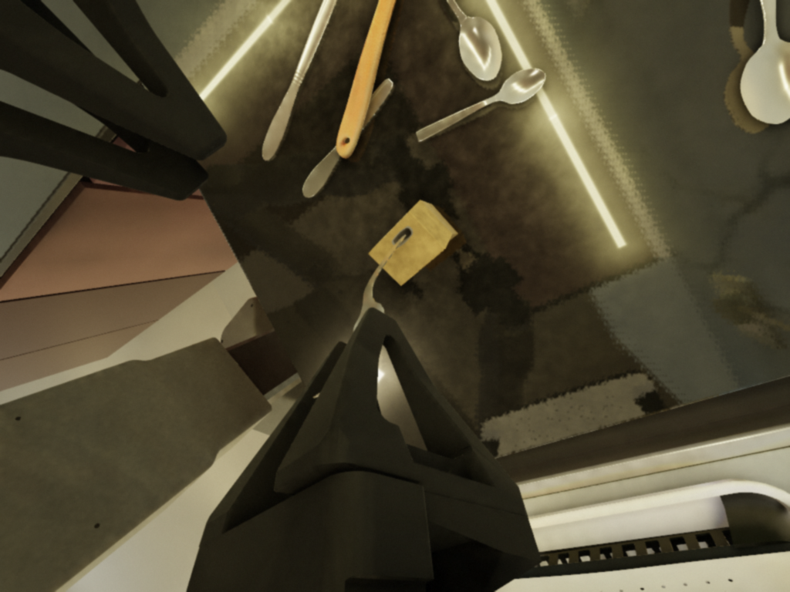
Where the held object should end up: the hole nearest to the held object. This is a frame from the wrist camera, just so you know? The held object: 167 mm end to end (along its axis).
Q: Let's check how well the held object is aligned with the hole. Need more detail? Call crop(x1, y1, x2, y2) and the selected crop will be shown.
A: crop(340, 210, 440, 310)
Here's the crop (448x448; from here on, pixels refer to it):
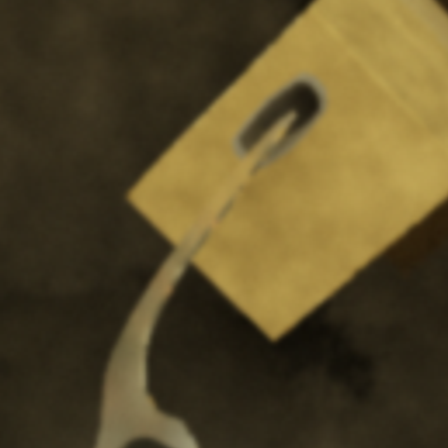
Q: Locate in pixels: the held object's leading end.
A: [277, 126]
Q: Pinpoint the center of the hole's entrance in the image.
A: [280, 122]
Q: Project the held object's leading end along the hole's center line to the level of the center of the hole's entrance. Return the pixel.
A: [279, 124]
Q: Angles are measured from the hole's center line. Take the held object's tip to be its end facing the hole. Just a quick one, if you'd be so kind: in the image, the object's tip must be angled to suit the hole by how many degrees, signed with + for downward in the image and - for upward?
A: -4°
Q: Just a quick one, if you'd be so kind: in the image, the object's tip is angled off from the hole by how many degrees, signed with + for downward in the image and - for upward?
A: +4°
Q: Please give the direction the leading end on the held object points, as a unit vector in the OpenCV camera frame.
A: [0.18, -0.45, 0.87]
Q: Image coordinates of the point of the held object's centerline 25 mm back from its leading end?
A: [252, 170]
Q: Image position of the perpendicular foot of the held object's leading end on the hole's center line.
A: [278, 124]
